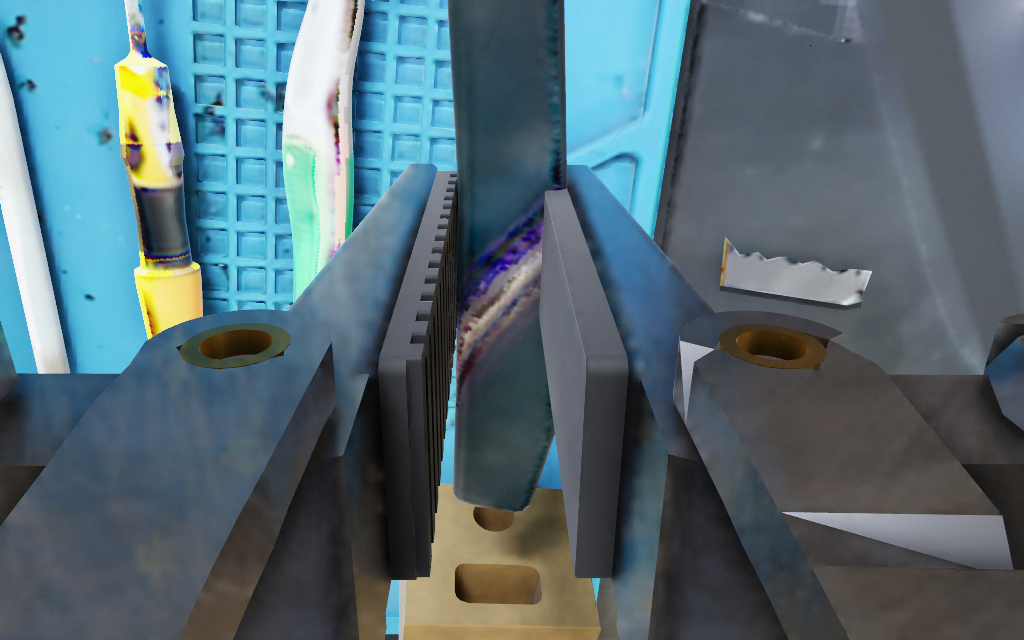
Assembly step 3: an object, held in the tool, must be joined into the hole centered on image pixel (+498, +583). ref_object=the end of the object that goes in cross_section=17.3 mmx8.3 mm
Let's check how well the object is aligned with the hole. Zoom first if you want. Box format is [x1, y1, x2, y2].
[260, 80, 820, 640]
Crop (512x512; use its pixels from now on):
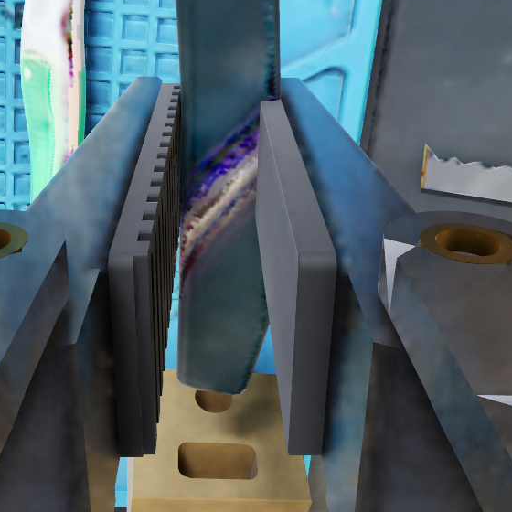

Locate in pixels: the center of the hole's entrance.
(217, 460)

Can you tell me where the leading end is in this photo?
(220, 383)

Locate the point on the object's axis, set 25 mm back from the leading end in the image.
(220, 290)

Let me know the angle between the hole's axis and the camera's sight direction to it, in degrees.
36

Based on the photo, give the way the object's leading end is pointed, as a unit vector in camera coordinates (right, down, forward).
[-0.01, 0.82, 0.58]

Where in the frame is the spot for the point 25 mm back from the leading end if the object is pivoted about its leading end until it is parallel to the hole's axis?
(238, 292)

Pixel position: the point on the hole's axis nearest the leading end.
(238, 364)

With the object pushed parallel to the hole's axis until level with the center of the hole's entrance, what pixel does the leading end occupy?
(200, 479)

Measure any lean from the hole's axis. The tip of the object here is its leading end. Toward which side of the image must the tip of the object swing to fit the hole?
Left

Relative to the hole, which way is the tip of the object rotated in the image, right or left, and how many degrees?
Right, 8 degrees

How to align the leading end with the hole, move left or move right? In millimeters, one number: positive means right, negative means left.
2.9

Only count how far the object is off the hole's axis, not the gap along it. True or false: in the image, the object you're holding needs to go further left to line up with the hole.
False

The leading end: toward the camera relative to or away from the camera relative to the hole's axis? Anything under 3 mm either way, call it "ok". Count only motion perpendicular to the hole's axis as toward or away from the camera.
Toward

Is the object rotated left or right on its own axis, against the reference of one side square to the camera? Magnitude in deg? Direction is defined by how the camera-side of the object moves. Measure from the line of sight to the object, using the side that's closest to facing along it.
2 degrees left

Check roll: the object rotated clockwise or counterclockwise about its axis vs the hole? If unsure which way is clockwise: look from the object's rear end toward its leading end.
Clockwise
